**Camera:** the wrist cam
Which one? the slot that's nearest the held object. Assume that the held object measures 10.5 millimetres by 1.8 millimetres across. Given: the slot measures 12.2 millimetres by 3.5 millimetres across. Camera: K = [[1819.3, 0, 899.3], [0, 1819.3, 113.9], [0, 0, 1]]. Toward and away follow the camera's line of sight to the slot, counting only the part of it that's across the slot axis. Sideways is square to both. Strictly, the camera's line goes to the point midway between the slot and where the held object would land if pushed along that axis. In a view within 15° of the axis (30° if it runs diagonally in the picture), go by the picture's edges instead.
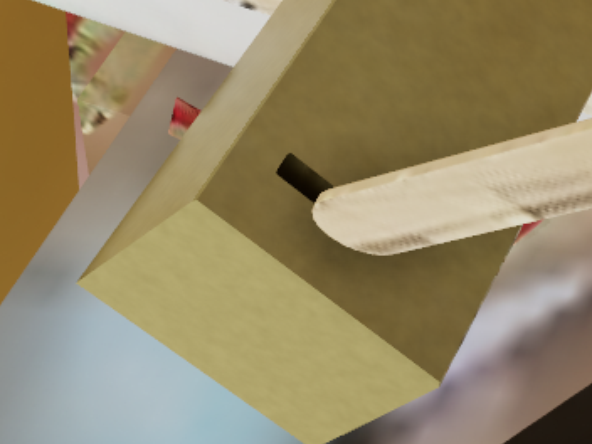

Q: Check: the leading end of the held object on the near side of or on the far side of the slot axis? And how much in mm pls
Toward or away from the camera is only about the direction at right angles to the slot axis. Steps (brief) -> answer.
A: Leading end at (331, 229), slot at (323, 194)
Gap along the axis ≈ 11.5 mm
Pushed straight in, it lands at (277, 263)
Its miss has a component of 76.7 px to the near side
Scale that way ≈ 7.41 px/mm
Offset = 76.7 / 7.41 = 10.4 mm
Answer: near side, 10.4 mm
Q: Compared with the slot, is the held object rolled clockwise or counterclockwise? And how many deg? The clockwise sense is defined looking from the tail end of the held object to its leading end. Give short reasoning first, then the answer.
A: Across its leading end, its midline runs from (306, 210) to (356, 248)
Matched to the slot, that would run from (308, 207) to (354, 251)
So it's rolled about 8° counterclockwise
Answer: counterclockwise, 8°
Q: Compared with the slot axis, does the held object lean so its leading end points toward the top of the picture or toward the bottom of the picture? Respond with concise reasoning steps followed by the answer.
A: Leading end at (331, 229)
30 mm back along its center line: (523, 181)
If it were straight, that would be at (490, 130)
The difference has a component of 60.8 px toward the bottom of the picture
At about 10.11 px/mm, that's 60.8 / 10.11 = 6.0 mm
Its tail end leans asin(6.0 / 30) = 12° that way, so its leading end points toward the top of the picture
Answer: up
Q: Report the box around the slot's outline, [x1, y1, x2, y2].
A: [274, 151, 371, 237]
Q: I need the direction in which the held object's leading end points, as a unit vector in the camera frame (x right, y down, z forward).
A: [-0.81, 0.20, 0.55]
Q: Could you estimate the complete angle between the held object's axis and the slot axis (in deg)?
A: 12°
